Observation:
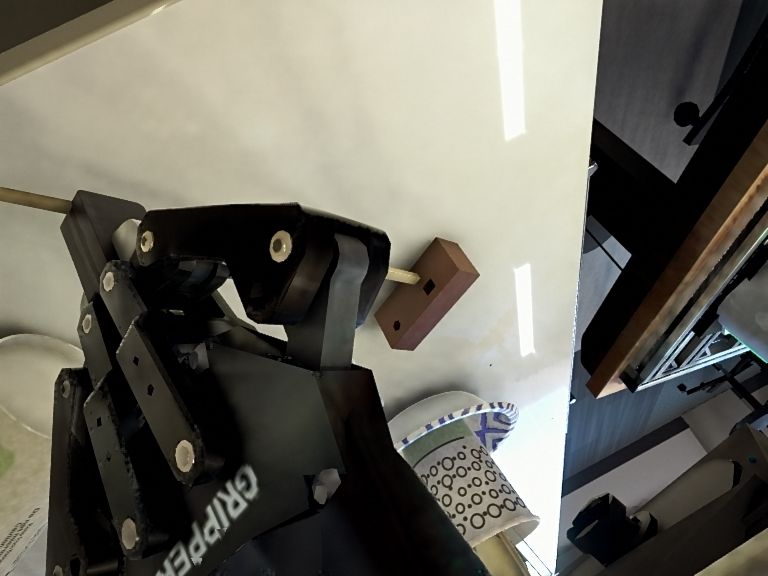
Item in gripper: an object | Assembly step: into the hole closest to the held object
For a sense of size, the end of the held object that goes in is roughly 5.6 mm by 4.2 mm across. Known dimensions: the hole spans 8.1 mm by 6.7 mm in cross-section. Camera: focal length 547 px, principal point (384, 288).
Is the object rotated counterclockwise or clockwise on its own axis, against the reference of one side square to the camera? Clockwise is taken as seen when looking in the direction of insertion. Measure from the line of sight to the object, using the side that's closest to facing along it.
clockwise
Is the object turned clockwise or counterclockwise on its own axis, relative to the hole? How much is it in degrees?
Can't tell exactly from this view: probably between 20° clockwise and 13° counterclockwise. A closer look or another angle would help.
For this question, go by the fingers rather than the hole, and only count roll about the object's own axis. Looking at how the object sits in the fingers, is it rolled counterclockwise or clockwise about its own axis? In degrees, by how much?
Can't tell exactly from this view: probably between 24° clockwise and 9° counterclockwise. A closer look or another angle would help.
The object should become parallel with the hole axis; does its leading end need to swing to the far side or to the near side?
near side
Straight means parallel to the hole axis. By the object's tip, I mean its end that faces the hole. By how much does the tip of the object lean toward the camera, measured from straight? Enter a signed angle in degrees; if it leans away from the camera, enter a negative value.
-12°
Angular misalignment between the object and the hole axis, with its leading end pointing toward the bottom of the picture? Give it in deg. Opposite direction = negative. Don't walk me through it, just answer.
0
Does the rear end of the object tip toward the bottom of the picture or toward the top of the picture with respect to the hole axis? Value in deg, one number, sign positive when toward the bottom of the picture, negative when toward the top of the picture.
0
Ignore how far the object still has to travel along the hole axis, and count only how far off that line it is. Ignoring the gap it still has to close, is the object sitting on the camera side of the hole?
No
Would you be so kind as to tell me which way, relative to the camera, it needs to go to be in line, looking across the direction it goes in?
Toward the camera
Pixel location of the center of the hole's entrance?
(429, 287)
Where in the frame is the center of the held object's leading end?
(415, 278)
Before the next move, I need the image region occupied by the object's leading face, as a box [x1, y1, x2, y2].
[410, 273, 420, 284]
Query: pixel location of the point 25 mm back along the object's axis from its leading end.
(390, 273)
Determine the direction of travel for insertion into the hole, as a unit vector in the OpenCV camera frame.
[0.74, 0.14, 0.66]
